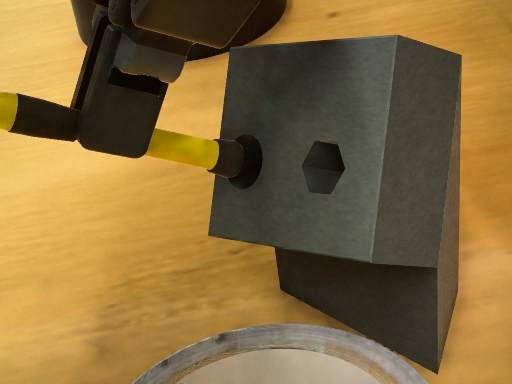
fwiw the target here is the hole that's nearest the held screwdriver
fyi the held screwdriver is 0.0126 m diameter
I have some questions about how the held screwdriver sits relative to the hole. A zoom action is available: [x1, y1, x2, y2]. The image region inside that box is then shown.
[150, 120, 300, 270]
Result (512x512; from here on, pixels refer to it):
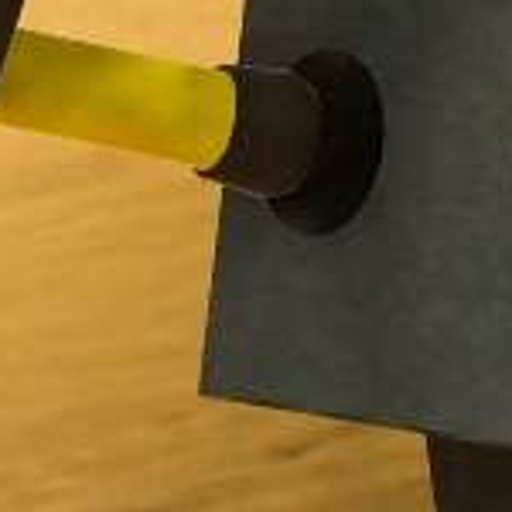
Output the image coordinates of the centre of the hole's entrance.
(320, 142)
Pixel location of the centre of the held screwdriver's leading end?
(294, 138)
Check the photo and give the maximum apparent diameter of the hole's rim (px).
191 px
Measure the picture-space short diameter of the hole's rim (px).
124 px
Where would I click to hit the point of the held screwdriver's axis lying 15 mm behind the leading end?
(156, 108)
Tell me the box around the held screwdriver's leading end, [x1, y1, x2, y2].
[264, 77, 324, 199]
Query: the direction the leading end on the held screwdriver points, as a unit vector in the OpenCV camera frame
[0.87, 0.17, 0.47]
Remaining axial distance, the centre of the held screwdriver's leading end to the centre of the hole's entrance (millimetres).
3.0 mm
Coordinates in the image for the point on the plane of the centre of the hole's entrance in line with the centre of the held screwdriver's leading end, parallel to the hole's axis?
(317, 141)
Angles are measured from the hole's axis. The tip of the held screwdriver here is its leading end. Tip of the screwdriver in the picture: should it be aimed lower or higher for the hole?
higher
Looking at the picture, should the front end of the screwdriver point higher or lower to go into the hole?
higher
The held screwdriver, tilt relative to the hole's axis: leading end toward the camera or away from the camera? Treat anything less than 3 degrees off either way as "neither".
toward
